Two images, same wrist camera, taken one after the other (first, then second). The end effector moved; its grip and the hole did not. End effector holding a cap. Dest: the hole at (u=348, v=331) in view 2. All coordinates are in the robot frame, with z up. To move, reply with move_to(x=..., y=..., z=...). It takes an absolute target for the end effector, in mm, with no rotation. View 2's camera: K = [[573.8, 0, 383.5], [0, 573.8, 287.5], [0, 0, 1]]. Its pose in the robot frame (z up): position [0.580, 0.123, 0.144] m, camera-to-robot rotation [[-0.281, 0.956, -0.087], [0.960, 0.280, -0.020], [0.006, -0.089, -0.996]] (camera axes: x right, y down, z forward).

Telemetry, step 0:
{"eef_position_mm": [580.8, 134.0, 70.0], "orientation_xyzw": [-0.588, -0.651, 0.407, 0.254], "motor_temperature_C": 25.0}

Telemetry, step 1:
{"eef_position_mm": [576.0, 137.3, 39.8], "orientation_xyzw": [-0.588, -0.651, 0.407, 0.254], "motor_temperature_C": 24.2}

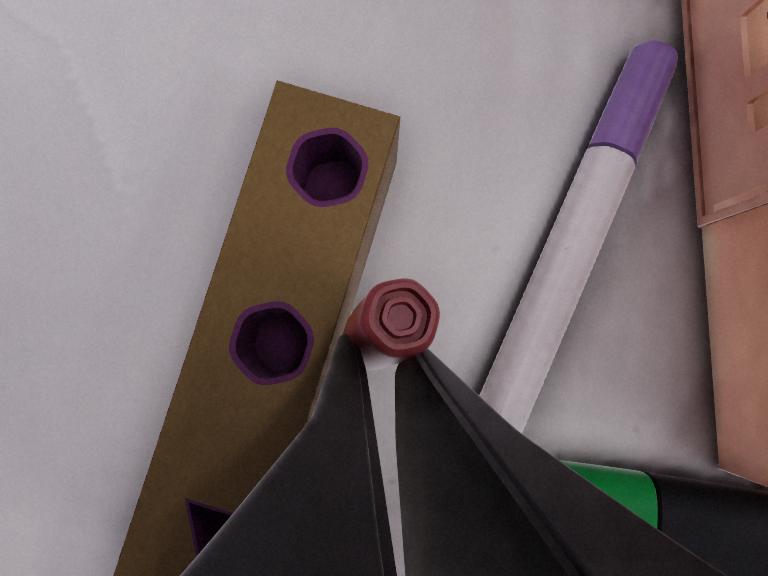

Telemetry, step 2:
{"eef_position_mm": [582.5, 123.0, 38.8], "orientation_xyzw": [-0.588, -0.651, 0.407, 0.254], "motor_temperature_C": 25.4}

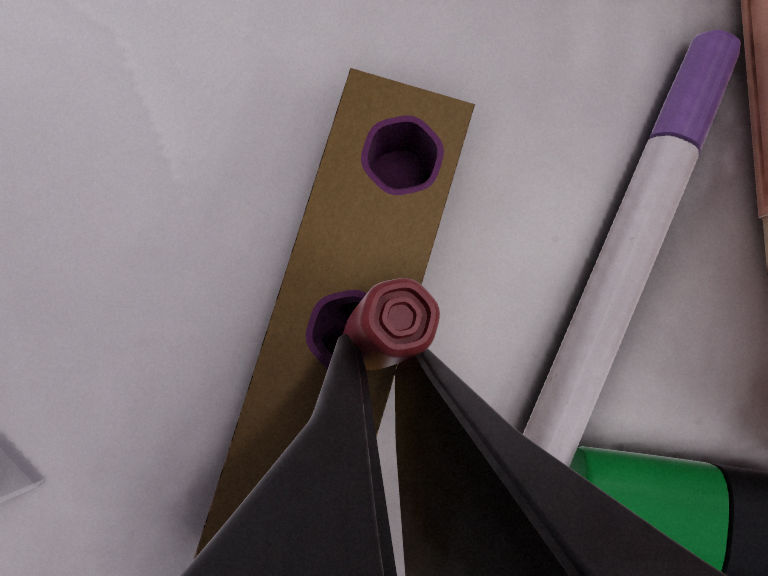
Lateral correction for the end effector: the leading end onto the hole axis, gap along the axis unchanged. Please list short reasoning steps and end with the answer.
Now at [582.5, 123.0, 38.8]
Move by [0.2, -5.3, 0.0]
x: 582.5 + 0.2 = 582.7
y: 123.0 - 5.3 = 117.7
z: 38.8 + 0.0 = 38.8
Final answer: move_to(x=582.7, y=117.7, z=38.8)
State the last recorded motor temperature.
25.4 C
